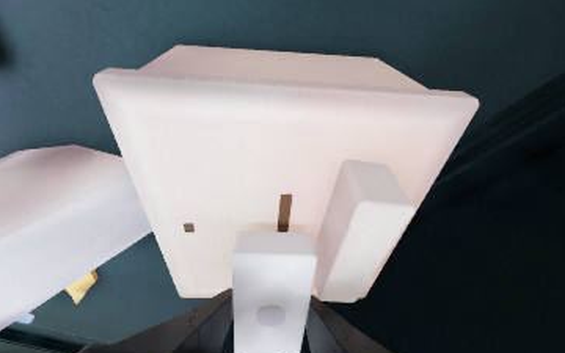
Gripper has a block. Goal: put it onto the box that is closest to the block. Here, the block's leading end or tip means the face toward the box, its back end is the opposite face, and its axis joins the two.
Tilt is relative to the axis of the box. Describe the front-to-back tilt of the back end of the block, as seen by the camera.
Leaning toward the camera
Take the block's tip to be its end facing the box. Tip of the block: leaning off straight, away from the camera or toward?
Away
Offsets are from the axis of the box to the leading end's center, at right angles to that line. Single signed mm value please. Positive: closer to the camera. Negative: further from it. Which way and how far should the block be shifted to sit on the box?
26.4
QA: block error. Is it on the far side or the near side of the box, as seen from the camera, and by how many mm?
Far side, 26.4 mm
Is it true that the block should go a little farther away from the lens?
No
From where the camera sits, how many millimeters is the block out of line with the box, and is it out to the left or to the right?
7.9 mm, to the left
